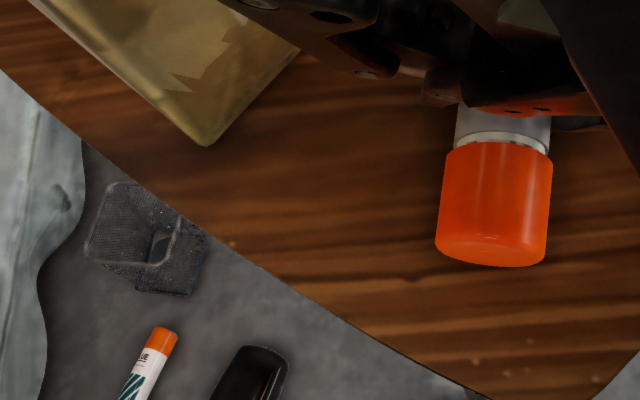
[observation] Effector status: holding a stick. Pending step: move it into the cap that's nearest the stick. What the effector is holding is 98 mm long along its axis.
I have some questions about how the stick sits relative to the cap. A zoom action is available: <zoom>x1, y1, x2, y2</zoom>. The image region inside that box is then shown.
<zoom>410, 70, 600, 260</zoom>
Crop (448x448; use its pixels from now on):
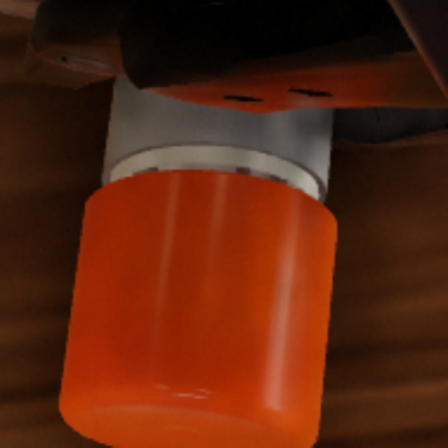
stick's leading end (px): [209, 215]
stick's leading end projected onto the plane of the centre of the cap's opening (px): [208, 218]
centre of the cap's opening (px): [207, 218]
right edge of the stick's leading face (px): [315, 223]
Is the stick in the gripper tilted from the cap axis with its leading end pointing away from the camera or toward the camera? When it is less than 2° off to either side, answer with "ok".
ok
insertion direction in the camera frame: [-0.18, 0.94, -0.28]
